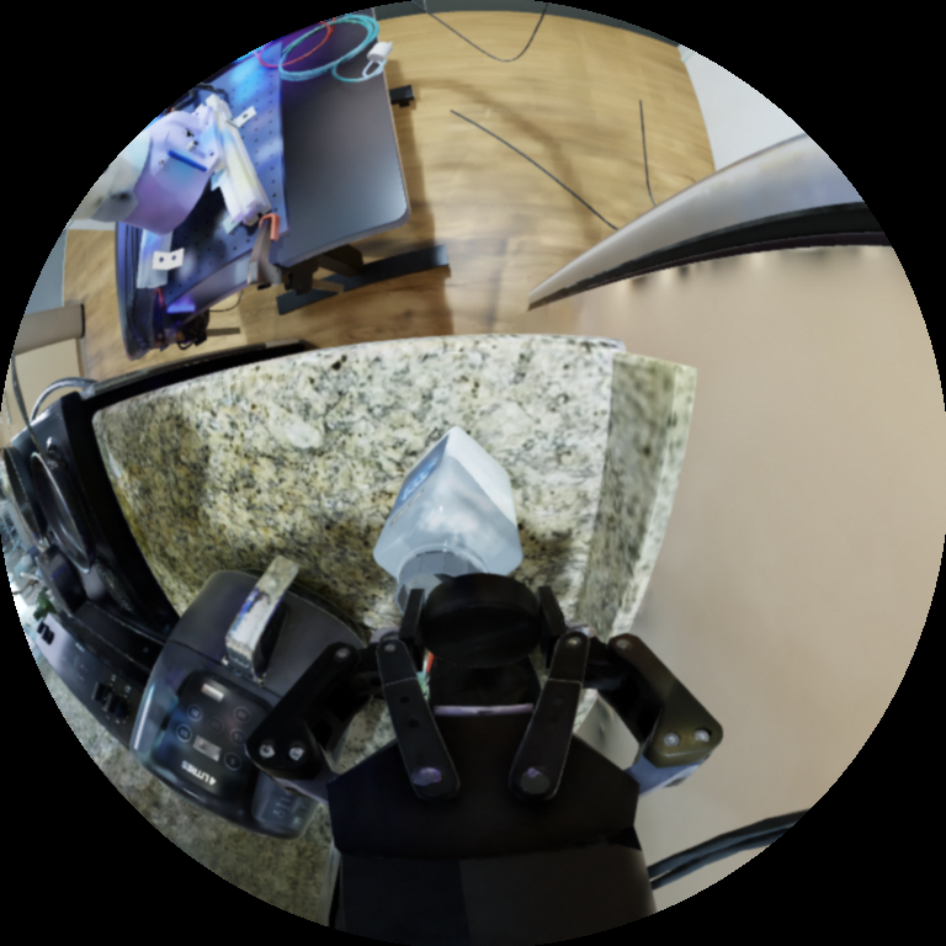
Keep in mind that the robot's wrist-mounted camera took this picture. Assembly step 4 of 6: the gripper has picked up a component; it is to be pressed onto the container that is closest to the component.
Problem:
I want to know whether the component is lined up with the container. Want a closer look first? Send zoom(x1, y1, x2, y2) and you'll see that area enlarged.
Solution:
zoom(260, 400, 610, 750)
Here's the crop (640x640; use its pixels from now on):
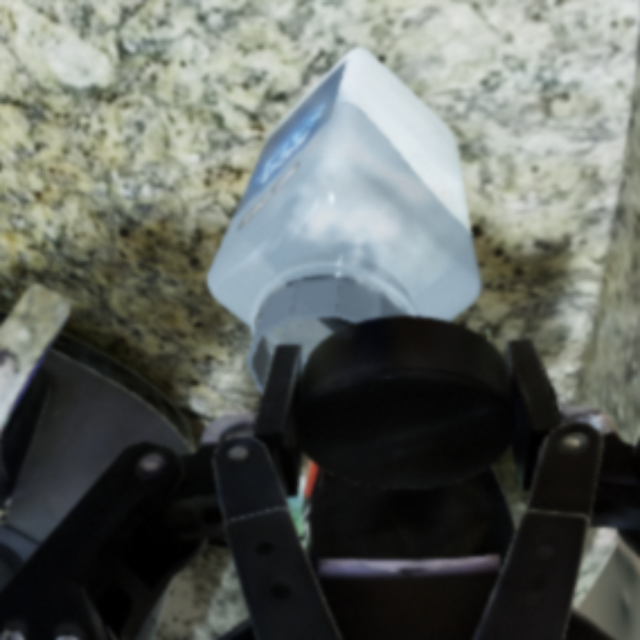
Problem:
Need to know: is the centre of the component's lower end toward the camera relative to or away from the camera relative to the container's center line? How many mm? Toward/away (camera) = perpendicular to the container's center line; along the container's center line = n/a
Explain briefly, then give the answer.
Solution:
Leading end at (405, 383), container at (329, 373)
Gap along the axis ≈ 12.2 mm
Pushed straight on, it lands at (405, 351)
Its miss has a component of 26.9 px toward the camera
Scale that way ≈ 2.32 px/mm
Offset = 26.9 / 2.32 = 11.6 mm
Answer: Toward, 11.6 mm
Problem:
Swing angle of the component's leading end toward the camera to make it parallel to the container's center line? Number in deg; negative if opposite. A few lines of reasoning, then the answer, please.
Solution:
If it were straight, the component would be seen about 49° from end-on
It's seen about 53° from end-on
Its tail end leans 53 - 49 = 4° away from the camera, so its leading end points toward the camera
Answer: -4
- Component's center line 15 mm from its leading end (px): (406, 429)
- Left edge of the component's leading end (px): (301, 377)
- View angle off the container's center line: 48°
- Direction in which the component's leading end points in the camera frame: [0.00, -0.49, 0.87]
